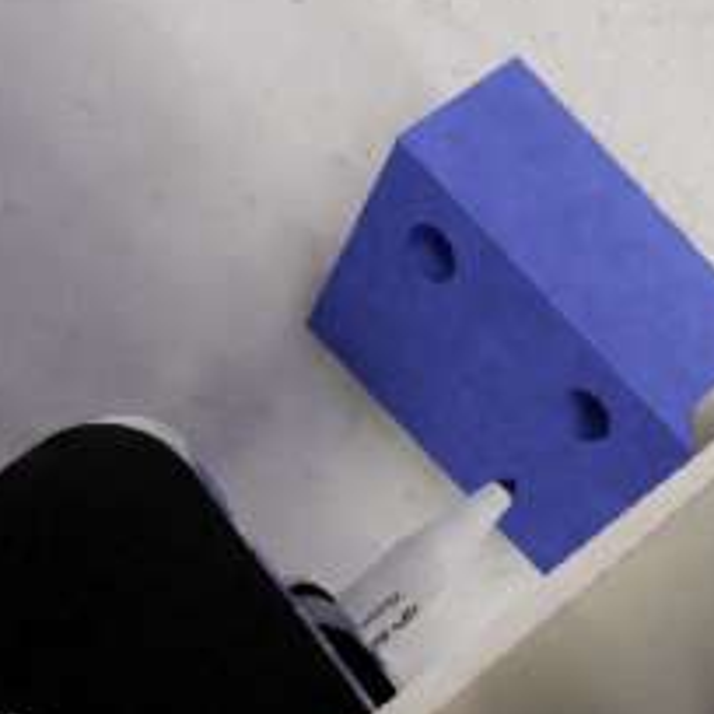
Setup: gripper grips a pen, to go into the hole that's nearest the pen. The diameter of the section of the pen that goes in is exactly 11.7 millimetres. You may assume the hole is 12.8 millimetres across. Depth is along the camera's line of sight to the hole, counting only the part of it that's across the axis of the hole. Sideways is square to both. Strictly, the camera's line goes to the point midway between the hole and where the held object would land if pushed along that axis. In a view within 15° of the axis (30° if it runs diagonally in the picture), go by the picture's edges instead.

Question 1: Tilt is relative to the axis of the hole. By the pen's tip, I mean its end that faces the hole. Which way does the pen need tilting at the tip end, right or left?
Left
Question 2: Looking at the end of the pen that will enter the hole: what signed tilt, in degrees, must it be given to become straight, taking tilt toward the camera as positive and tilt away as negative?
-7°
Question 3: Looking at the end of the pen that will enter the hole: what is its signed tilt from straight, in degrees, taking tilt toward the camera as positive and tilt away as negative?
7°
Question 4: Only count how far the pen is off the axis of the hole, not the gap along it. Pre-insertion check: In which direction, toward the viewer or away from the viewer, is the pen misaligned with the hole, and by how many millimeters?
Away from the viewer, 2.1 mm
